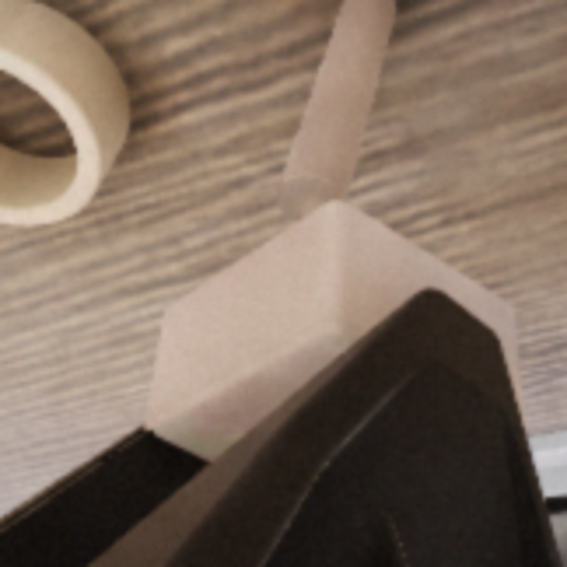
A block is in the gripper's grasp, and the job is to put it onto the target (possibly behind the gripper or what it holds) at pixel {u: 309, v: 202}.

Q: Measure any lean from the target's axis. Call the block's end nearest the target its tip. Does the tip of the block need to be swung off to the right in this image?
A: Yes.
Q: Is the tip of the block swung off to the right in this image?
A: No.
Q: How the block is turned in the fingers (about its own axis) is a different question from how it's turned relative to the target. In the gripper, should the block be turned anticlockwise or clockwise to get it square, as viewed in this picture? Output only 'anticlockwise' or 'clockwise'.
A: clockwise
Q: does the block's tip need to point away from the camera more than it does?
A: yes
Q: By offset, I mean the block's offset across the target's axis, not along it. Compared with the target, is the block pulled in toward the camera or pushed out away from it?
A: Pushed out
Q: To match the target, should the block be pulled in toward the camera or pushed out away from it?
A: Pulled in
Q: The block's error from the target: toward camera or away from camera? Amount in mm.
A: Away from camera, 1.8 mm.
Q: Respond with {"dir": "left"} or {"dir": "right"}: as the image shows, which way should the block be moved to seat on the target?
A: {"dir": "left"}
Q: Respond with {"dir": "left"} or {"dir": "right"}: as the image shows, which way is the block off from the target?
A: {"dir": "right"}
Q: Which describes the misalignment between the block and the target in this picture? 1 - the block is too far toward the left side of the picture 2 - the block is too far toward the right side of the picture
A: 2
